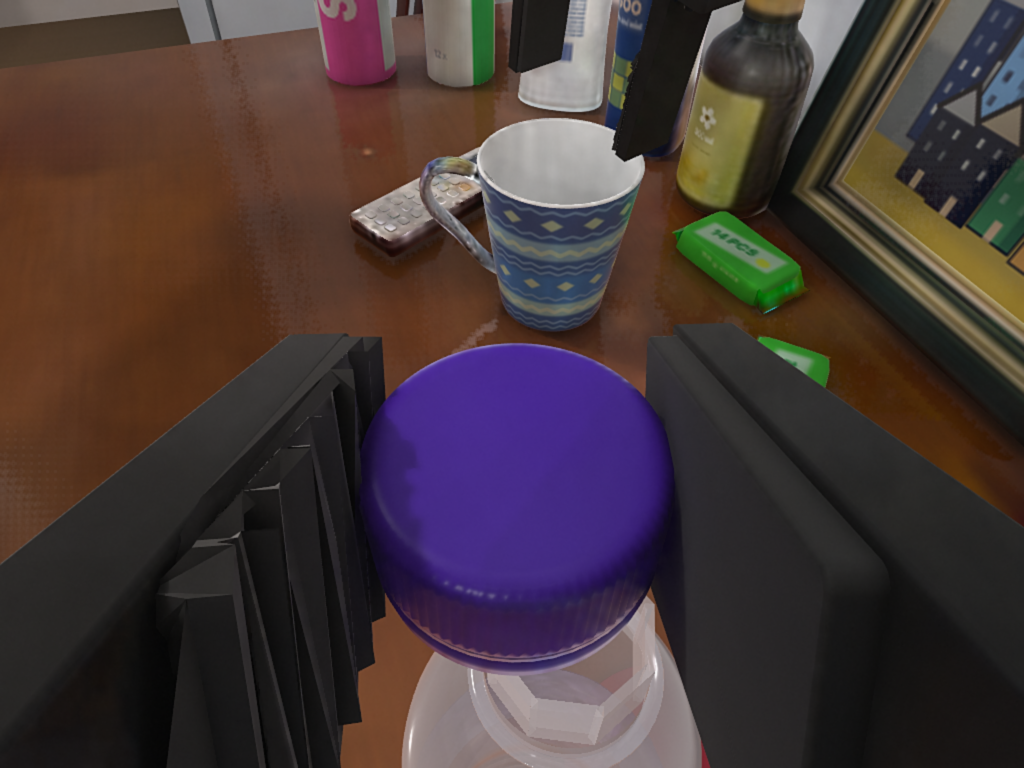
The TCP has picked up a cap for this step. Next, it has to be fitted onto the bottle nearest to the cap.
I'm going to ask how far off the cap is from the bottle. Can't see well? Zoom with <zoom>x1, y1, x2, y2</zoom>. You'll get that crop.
<zoom>230, 248, 750, 768</zoom>
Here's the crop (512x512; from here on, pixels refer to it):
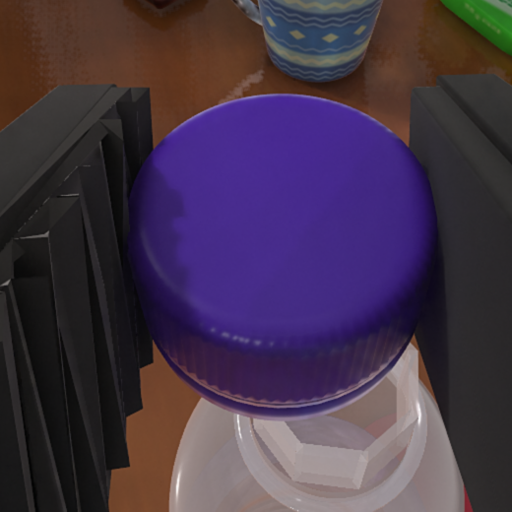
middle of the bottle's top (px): [337, 372]
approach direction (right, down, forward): [-0.01, 0.67, 0.75]
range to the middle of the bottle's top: 10.7 cm
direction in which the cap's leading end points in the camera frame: [0.00, 0.67, 0.75]
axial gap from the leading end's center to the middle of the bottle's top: 28.1 mm
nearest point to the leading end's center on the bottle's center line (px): [356, 269]
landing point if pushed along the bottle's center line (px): [278, 387]
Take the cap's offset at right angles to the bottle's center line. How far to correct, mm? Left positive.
-8.1 mm
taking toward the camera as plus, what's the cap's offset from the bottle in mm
+3.4 mm
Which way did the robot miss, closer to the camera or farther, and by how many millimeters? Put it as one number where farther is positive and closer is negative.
-3.4 mm
